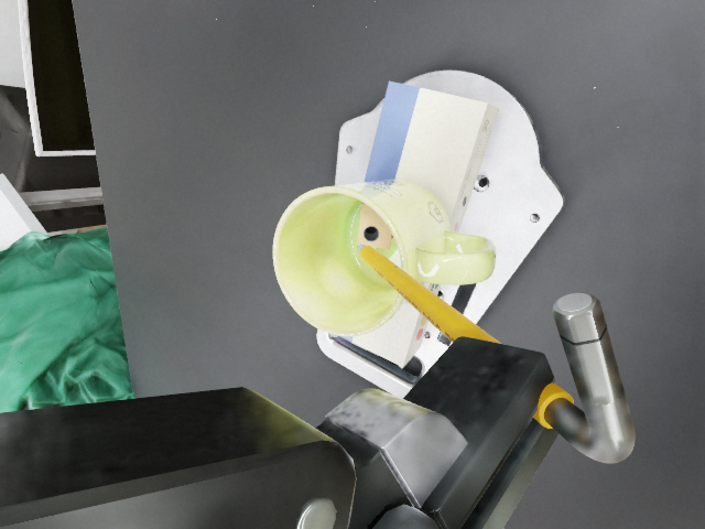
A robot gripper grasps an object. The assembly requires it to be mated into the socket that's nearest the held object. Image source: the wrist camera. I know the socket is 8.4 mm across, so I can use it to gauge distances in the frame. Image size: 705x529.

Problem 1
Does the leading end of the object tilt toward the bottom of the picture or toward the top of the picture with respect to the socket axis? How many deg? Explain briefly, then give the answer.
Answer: Leading end at (361, 248)
50 mm back along its center line: (394, 275)
If it were straight, that would be at (359, 276)
The difference has a component of 0.4 px toward the bottom of the picture
At about 2.52 px/mm, that's 0.4 / 2.52 = 0.2 mm
Its rear end leans asin(0.2 / 50) = 0° that way
So: 0 degrees
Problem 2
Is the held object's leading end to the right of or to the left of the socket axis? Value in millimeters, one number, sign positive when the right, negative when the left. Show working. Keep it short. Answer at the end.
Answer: Leading end at (361, 248), socket at (371, 233)
Gap along the axis ≈ 43.7 mm
Pushed straight in, it lands at (362, 232)
Its miss has a component of 8.9 px to the left
Scale that way ≈ 1.69 px/mm
Offset = 8.9 / 1.69 = 5.3 mm
So: -5.3
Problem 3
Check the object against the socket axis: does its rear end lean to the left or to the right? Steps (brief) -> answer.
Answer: Leading end at (361, 248)
50 mm back along its center line: (394, 275)
If it were straight, that would be at (359, 276)
The difference has a component of 34.9 px to the right
At about 2.62 px/mm, that's 34.9 / 2.62 = 13.3 mm
Its rear end leans asin(13.3 / 50) = 15° that way, so its leading end points to the left
So: Right
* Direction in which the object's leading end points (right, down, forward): [-0.23, -0.24, 0.94]
